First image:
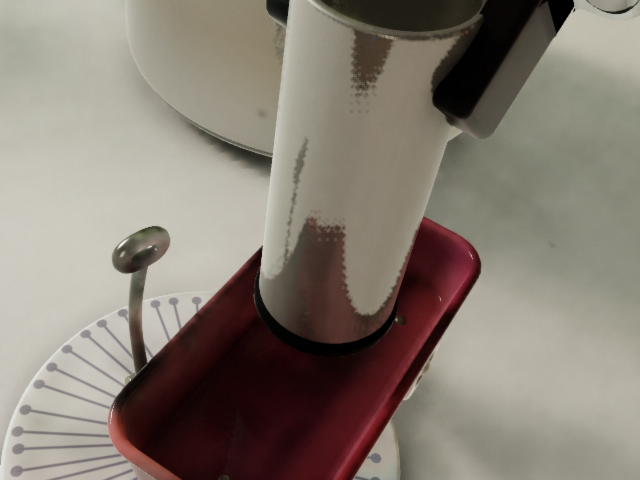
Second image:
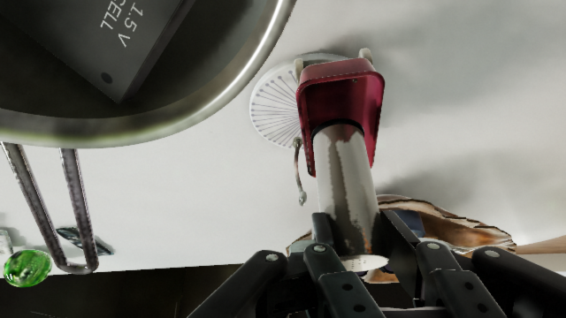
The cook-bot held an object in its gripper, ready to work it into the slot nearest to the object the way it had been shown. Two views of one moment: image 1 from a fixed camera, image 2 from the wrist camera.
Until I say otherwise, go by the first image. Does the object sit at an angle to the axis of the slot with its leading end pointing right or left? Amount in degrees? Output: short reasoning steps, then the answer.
Leading end at (325, 297)
50 mm back along its center line: (360, 135)
If it were straight, that would be at (365, 133)
The difference has a component of 4.4 px left
At about 5.28 px/mm, that's 4.4 / 5.28 = 0.8 mm
Its rear end leans asin(0.8 / 50) = 1° that way, so its leading end points right
Final answer: right, 1°

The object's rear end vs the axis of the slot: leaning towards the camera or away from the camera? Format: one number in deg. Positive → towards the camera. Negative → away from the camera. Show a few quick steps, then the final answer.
If it were straight, the object would be seen about 40° from end-on
It's seen about 39° from end-on
Its rear end leans 40 - 39 = 1° towards the camera, so its leading end points away from the camera
Final answer: 1

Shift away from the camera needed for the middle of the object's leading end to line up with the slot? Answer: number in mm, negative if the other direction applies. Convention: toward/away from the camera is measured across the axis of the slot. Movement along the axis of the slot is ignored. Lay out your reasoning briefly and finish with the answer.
The first image: leading end at (325, 297), slot at (319, 326)
The second image: leading end at (337, 135), slot at (340, 136)
Let g be the gap along the axis, d the offset away from the first image's camera, and s the offset to the right in the first image
s ≈ -0.3 mm
In the first image it looks 6.9 mm out along the axis: 0.61 g + 0.79 d = 6.9
In the second image it looks -1.0 mm out along the axis: 0.78 g - 0.6 d - 0.15 s = -1.0
Solving: g = 3.4 mm, d = 6.1 mm
Final answer: -6.1

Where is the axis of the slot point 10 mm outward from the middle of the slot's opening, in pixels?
(326, 300)

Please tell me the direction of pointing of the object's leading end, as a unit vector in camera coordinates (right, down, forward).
[-0.13, 0.67, 0.73]

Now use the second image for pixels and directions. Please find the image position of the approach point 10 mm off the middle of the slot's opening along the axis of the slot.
(342, 148)

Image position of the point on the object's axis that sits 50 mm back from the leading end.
(347, 205)

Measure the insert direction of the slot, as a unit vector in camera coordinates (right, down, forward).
[-0.03, -0.81, 0.58]

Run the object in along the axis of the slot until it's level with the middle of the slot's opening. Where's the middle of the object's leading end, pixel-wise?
(336, 131)

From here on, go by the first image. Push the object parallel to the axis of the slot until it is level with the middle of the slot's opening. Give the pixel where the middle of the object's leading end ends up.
(323, 306)

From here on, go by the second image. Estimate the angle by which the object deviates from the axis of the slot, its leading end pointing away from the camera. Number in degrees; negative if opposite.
-1

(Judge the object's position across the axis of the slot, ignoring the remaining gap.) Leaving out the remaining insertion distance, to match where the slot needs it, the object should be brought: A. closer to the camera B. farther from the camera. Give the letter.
B
